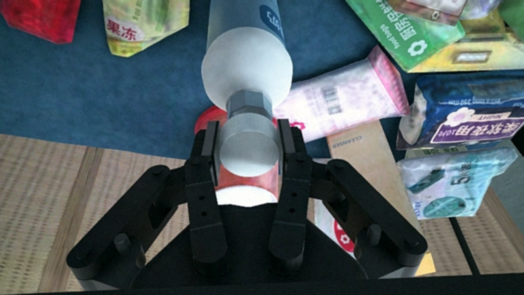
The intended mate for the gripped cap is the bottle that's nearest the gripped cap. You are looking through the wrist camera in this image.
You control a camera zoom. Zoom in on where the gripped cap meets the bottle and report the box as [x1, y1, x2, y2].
[200, 90, 320, 210]
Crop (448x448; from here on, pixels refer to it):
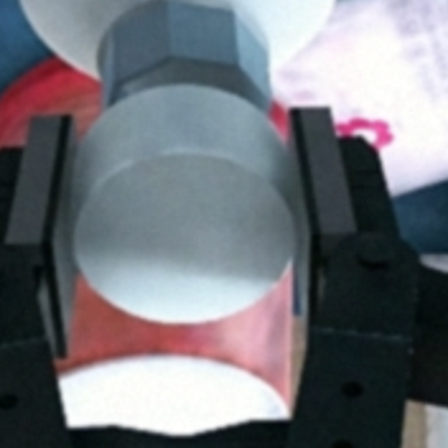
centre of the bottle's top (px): (186, 118)
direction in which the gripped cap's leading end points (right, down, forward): [-0.05, -0.62, 0.78]
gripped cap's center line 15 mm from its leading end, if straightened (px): (186, 248)
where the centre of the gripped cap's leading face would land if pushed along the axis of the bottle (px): (179, 107)

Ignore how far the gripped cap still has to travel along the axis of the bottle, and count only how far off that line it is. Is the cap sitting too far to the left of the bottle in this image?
Yes

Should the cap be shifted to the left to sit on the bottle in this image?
No

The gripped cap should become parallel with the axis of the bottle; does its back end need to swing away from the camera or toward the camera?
away

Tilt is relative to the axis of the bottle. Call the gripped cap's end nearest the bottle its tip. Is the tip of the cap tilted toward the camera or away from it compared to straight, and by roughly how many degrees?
Away from the camera, 12.3°

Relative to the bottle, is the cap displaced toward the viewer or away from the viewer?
Toward the viewer

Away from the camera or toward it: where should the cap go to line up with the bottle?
Away from it
